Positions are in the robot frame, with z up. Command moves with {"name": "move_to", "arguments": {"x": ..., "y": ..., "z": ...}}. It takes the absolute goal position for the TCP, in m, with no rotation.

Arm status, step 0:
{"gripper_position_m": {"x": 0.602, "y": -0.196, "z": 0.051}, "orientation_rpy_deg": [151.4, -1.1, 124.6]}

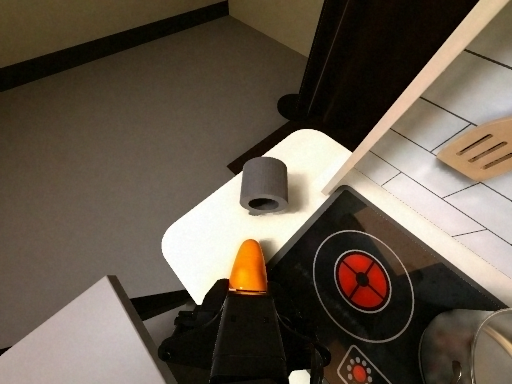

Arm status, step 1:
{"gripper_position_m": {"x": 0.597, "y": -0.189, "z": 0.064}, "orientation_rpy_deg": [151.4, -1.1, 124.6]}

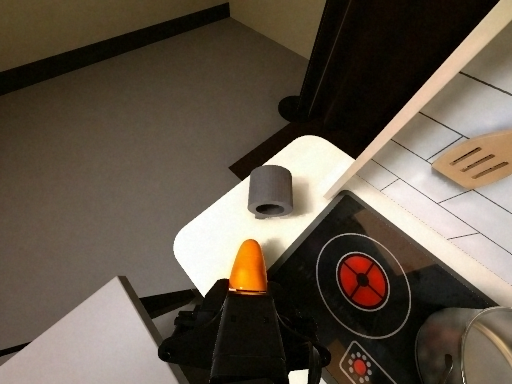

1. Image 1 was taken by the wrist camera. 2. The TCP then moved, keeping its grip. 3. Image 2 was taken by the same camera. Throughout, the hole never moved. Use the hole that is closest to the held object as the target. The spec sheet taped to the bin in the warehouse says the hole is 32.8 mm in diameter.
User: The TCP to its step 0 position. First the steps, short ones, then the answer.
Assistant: Now at {"x": 0.597, "y": -0.189, "z": 0.064}
Move by {"x": 0.005, "y": -0.007, "z": -0.013}
x: 0.597 + 0.005 = 0.602
y: -0.189 - 0.007 = -0.196
z: 0.064 - 0.013 = 0.051
So: {"name": "move_to", "arguments": {"x": 0.602, "y": -0.196, "z": 0.051}}
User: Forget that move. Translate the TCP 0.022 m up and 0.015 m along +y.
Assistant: {"name": "move_to", "arguments": {"x": 0.597, "y": -0.174, "z": 0.086}}
